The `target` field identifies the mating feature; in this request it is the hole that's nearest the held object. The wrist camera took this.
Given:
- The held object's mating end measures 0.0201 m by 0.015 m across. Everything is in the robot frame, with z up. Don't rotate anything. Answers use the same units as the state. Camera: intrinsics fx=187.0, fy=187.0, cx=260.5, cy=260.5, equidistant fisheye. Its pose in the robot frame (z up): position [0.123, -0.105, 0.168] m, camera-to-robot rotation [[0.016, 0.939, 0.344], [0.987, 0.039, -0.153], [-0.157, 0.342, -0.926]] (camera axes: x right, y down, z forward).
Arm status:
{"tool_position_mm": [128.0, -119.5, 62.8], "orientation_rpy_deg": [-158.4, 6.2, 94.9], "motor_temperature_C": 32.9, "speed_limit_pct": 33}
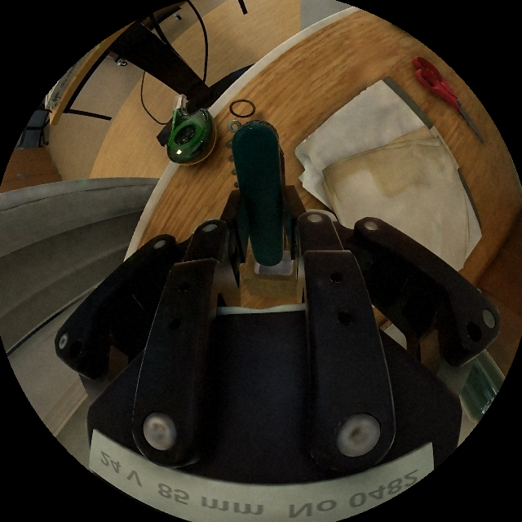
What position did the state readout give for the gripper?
[128.0, -119.5, 62.8]
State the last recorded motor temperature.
32.9 C
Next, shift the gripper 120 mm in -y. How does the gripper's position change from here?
[0.0, -120.0, 0.0]
